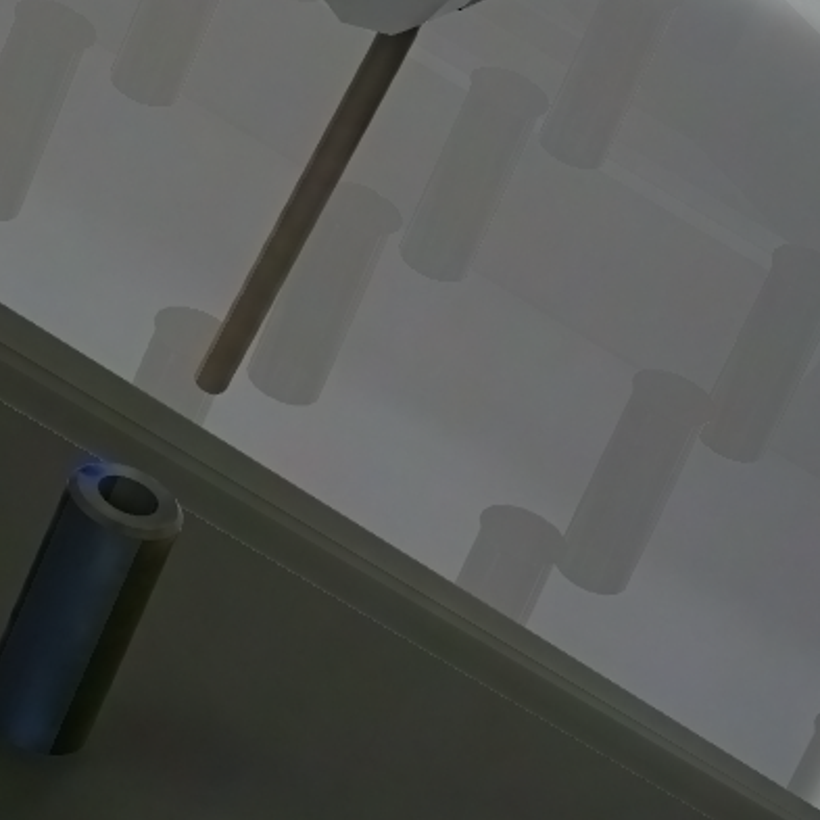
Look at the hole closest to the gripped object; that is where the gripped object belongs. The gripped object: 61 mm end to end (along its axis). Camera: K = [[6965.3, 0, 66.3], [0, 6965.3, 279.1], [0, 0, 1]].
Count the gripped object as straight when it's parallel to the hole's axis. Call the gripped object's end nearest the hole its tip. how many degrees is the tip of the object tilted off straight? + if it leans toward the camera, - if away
-2°

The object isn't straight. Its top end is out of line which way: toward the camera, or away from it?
toward

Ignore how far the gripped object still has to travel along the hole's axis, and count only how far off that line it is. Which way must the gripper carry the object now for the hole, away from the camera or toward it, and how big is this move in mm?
Toward the camera, 2.8 mm.

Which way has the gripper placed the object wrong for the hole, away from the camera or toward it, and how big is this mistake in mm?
Away from the camera, 2.8 mm.

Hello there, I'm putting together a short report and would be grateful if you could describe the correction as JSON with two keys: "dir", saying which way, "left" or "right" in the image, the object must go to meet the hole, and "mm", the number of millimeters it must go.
{"dir": "left", "mm": 1.7}

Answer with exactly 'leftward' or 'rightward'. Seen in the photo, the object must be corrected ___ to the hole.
leftward

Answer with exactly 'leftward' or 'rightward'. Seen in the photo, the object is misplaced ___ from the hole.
rightward

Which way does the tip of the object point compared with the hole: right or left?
Left
